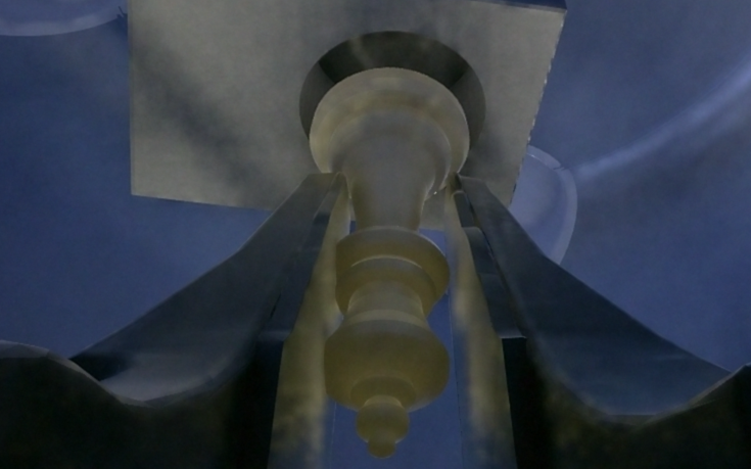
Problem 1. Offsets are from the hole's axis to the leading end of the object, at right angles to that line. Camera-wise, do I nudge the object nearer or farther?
nearer

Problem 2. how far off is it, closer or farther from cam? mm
farther, 3 mm
